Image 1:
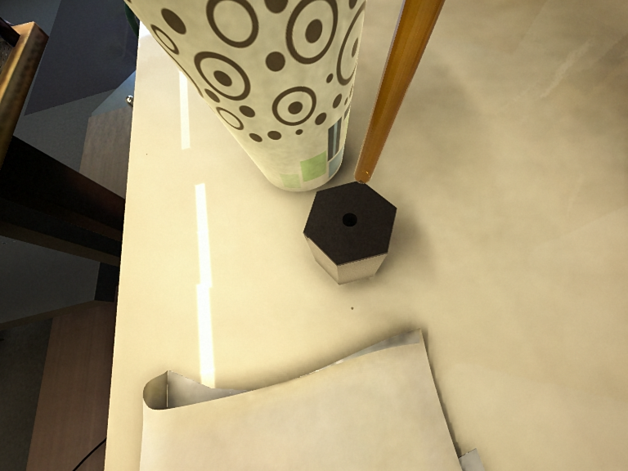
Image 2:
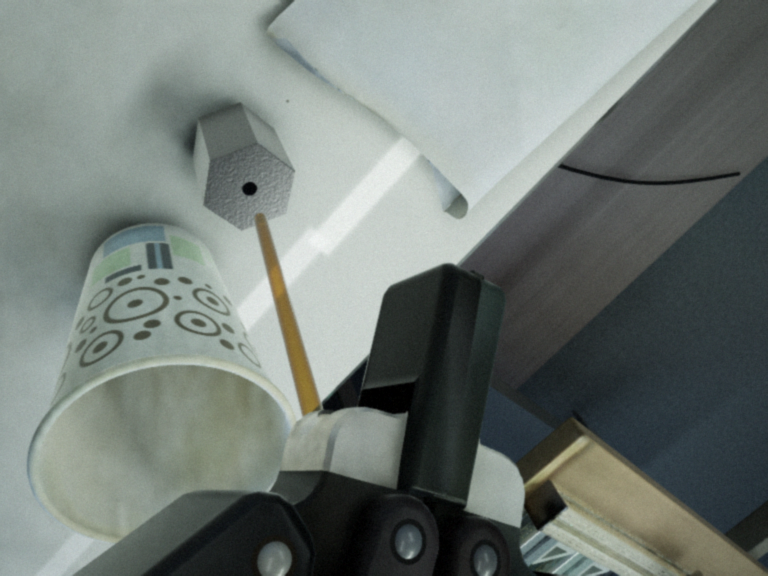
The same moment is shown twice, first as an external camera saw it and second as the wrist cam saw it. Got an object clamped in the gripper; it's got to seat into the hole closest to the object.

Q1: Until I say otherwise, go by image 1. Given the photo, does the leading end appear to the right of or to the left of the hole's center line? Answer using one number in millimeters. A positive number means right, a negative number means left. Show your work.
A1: Leading end at (362, 177), hole at (349, 219)
Gap along the axis ≈ 29.1 mm
Pushed straight in, it lands at (356, 221)
Its miss has a component of 7.0 px right
Scale that way ≈ 2.62 px/mm
Offset = 7.0 / 2.62 = 2.7 mm
Answer: 2.7

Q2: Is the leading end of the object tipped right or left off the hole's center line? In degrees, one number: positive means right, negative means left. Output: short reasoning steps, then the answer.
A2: Leading end at (362, 177)
30 mm back along its center line: (403, 58)
If it were straight, that would be at (377, 58)
The difference has a component of 26.4 px right
At about 7.06 px/mm, that's 26.4 / 7.06 = 3.7 mm
Its rear end leans asin(3.7 / 30) = 7° that way, so its leading end points left
Answer: -7

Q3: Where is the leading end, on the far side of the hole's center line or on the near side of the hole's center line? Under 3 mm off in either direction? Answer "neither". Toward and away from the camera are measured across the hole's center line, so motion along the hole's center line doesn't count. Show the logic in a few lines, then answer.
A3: Image 1: leading end at (362, 177), hole at (349, 219)
Image 2: leading end at (260, 218), hole at (249, 188)
Let g be the gap along the axis, d the offset away from image 1's camera, and s the offset to the right in image 1
s ≈ 2.7 mm
In image 1 it looks 11.5 mm out along the axis: 0.41 g + 0.91 d - 0.03 s = 11.5
In image 2 it looks 0.0 mm across the axis (right is positive): -0.98 d - 0.21 s = 0.0
Solving: g = 29.5 mm, d = -0.6 mm
Answer: neither
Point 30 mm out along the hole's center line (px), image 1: (352, 173)
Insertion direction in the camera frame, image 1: [0.12, 0.35, 0.93]
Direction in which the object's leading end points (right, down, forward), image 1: [0.00, 0.34, 0.94]
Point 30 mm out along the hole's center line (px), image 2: (262, 225)
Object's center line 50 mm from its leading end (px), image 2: (277, 282)
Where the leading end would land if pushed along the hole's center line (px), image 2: (247, 182)
